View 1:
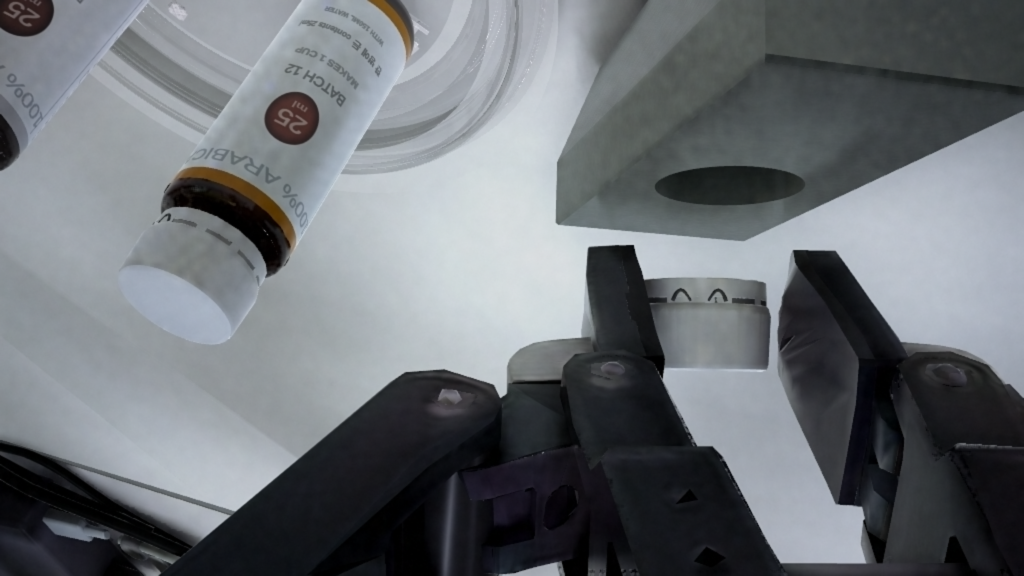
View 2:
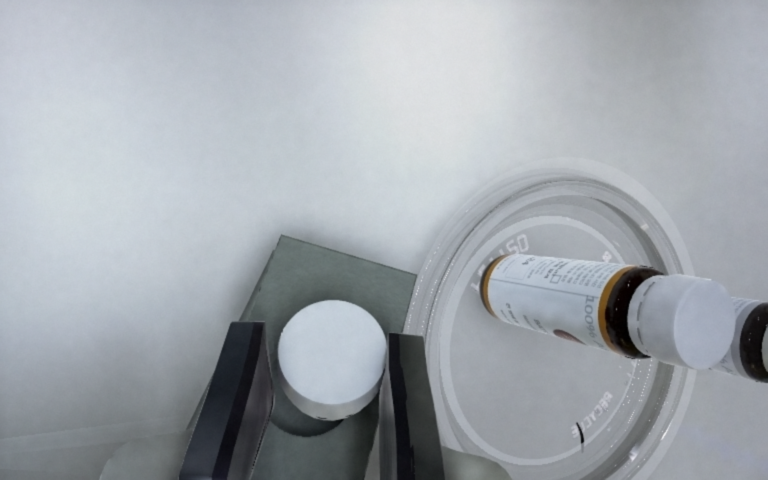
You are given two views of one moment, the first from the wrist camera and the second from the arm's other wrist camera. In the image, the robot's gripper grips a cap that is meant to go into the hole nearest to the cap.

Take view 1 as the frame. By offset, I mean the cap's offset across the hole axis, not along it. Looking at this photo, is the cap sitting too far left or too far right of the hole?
It's sitting too far left.

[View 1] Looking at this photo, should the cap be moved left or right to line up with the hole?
It should be moved right.

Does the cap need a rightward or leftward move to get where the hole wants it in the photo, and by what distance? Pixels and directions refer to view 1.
Rightward, 5 mm

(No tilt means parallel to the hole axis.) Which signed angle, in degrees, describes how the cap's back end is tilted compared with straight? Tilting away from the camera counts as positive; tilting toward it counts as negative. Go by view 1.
+6°
